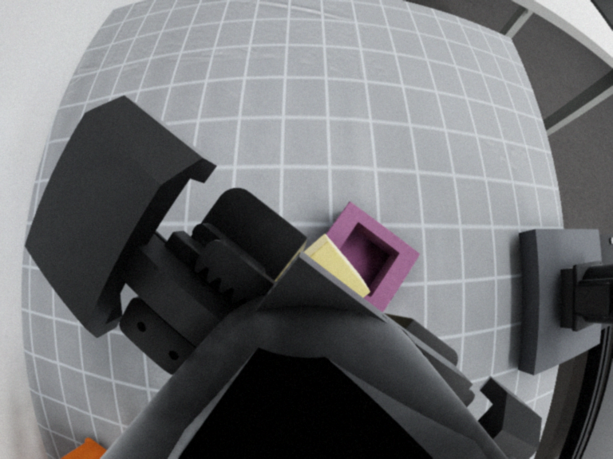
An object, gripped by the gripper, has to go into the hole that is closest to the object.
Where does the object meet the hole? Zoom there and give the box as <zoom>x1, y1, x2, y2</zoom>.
<zoom>170, 170, 410, 410</zoom>
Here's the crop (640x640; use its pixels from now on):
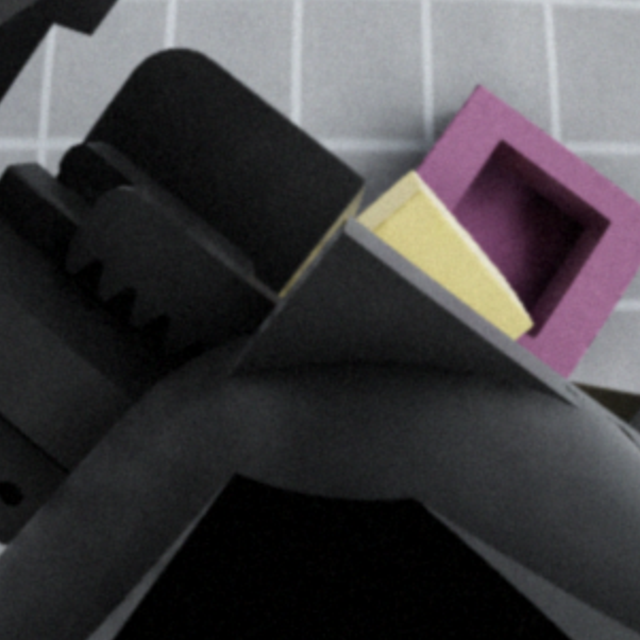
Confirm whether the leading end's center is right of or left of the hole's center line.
left
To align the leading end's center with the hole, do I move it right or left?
right
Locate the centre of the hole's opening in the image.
(518, 238)
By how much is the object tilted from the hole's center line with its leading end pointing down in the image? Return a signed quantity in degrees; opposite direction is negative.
-16.4
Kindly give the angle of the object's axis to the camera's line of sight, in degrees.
15.5
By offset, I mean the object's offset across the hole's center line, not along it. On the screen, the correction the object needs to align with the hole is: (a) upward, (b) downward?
(a) upward
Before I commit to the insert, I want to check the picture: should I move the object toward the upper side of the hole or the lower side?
Move it toward the upper side in the picture.
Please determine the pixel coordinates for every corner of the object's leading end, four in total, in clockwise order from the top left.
(298, 264), (413, 168), (507, 279), (393, 369)
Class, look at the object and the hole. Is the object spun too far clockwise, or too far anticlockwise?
clockwise
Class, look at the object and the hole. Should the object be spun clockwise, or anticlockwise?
anticlockwise
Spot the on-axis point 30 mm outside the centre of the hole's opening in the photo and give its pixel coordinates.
(553, 229)
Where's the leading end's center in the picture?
(403, 272)
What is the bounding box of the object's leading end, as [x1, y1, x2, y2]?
[298, 168, 507, 369]
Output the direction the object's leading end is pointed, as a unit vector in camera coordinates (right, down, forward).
[0.03, -0.12, 0.99]
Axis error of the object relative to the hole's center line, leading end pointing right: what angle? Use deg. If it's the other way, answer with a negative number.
4.1
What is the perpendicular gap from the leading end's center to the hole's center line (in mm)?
31.2
